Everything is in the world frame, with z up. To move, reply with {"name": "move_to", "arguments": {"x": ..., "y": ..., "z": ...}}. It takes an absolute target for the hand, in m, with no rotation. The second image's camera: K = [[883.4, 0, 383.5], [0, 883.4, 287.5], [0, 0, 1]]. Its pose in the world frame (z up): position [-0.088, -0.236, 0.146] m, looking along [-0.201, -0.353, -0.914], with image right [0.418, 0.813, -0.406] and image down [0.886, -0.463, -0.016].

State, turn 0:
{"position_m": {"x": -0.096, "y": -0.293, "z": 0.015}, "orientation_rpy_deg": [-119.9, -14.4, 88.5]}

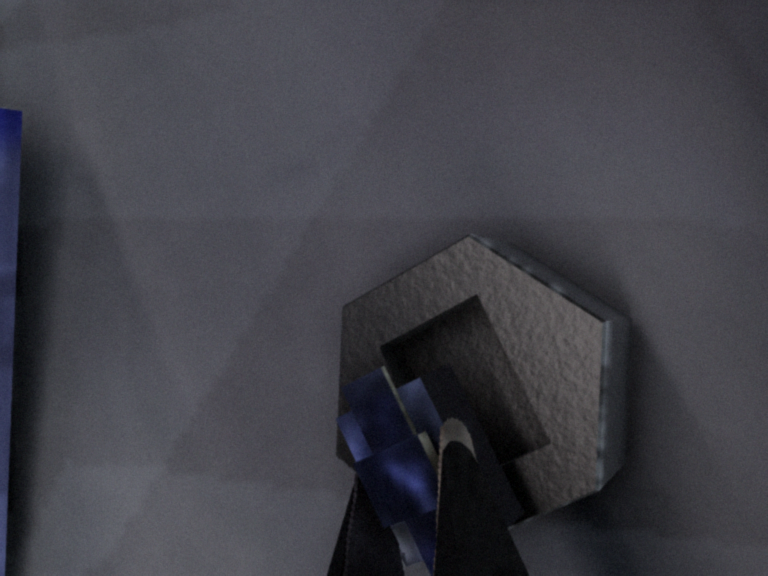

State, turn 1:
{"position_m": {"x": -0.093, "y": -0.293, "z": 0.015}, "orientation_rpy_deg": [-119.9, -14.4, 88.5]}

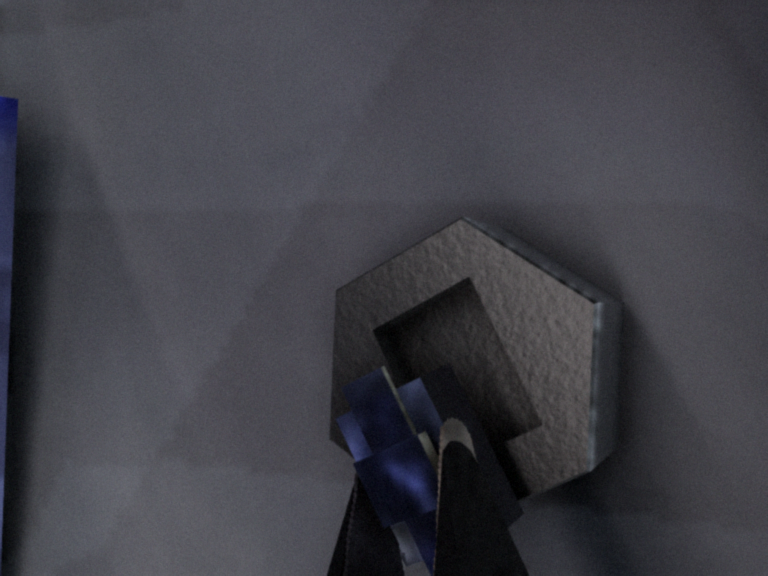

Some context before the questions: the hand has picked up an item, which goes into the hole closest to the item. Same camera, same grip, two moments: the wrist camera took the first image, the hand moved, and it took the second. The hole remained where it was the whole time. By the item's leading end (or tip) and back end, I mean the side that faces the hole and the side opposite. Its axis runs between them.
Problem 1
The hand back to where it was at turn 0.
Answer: {"name": "move_to", "arguments": {"x": -0.096, "y": -0.293, "z": 0.015}}

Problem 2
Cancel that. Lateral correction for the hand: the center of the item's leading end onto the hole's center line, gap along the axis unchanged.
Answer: {"name": "move_to", "arguments": {"x": -0.104, "y": -0.287, "z": 0.015}}
